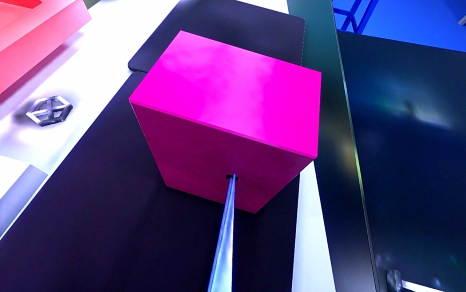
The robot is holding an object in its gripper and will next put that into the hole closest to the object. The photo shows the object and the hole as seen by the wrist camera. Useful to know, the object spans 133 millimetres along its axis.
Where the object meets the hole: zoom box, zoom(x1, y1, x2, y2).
zoom(180, 140, 300, 260)
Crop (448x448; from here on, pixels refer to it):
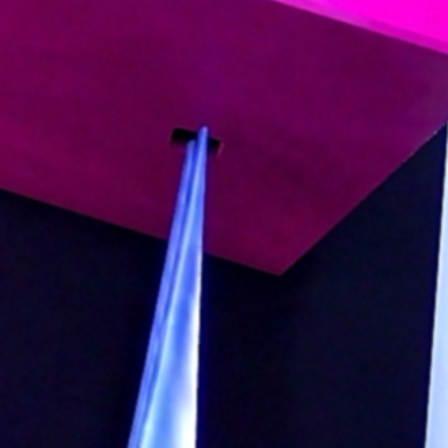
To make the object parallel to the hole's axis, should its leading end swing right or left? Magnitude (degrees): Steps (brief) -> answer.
Leading end at x=197, y=136
20 mm back along its center line: x=176, y=321
If it were straight, that would be at x=144, y=320
The difference has a component of 30.5 px right
At about 10.43 px/mm, that's 30.5 / 10.43 = 2.9 mm
Its tail end leans asin(2.9 / 20) = 8° that way, so its leading end points left
Final answer: 8 degrees right
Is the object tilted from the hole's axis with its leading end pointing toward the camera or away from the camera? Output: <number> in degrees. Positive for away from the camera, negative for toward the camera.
7
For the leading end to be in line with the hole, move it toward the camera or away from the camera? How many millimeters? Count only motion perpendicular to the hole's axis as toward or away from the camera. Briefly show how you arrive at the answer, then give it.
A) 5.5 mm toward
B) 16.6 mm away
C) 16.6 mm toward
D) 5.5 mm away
Leading end at x=197, y=136, hole at x=195, y=144
Gap along the axis ≈ 1.2 mm
Pushed straight in, it lands at x=200, y=126
Its miss has a component of 19.1 px toward the camera
Scale that way ≈ 3.45 px/mm
Offset = 19.1 / 3.45 = 5.5 mm
Final answer: D
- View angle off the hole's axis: 68 degrees
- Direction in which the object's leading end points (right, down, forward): [0.10, -0.78, 0.62]
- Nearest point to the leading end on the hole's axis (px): x=192, y=154
